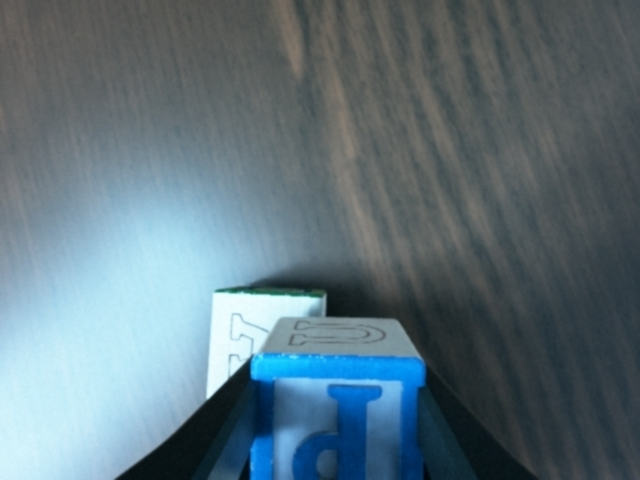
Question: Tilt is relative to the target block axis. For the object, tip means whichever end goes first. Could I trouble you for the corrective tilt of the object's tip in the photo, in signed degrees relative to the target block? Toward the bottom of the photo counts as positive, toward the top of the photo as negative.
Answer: +6.6°
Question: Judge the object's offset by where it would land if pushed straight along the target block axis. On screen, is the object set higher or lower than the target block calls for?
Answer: lower
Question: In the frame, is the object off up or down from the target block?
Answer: down
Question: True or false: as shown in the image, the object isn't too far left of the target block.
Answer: True
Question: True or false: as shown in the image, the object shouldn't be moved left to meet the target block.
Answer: False
